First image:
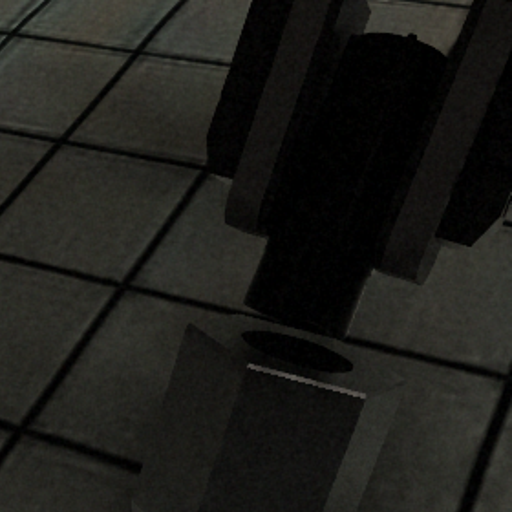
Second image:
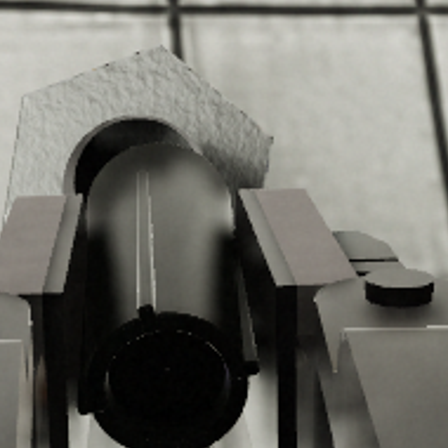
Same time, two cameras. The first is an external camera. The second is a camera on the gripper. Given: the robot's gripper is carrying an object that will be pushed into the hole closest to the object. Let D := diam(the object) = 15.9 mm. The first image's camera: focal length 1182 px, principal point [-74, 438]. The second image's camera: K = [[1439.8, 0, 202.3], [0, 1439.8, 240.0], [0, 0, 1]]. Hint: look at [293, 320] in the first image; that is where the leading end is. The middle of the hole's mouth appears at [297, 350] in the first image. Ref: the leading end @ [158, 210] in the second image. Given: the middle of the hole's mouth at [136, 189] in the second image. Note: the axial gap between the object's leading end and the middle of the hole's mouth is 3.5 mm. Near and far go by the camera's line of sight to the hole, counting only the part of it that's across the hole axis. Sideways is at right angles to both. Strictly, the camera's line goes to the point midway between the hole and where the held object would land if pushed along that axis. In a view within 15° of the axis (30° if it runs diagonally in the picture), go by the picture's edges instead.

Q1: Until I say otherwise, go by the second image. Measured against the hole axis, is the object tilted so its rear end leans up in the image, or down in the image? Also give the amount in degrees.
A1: Down, 18°
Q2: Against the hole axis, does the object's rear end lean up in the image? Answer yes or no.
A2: No
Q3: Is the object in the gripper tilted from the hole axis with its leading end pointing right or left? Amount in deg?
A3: Left, 1°
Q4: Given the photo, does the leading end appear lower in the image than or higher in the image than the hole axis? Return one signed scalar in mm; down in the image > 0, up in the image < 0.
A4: 2.3
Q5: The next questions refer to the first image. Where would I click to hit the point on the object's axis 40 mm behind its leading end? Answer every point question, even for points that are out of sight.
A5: [398, 61]
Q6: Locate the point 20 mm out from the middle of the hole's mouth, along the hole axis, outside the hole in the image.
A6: [344, 218]
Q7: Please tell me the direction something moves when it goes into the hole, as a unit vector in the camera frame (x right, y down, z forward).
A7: [-0.21, 0.90, 0.38]
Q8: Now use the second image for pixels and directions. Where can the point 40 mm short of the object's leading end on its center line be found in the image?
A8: [167, 380]
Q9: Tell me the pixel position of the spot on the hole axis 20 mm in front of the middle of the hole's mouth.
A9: [135, 195]
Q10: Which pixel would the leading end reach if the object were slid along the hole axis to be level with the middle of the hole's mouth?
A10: [158, 209]
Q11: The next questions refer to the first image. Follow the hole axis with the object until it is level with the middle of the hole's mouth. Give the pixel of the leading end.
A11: [285, 342]
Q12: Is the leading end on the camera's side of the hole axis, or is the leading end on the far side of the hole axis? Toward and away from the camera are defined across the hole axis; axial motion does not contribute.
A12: Far side
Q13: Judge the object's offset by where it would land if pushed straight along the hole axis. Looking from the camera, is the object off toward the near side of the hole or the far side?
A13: Far side
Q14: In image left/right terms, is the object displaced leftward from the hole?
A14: Yes
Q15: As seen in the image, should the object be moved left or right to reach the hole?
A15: Right
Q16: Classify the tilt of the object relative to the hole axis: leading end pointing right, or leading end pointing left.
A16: Left
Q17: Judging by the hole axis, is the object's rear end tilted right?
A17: Yes
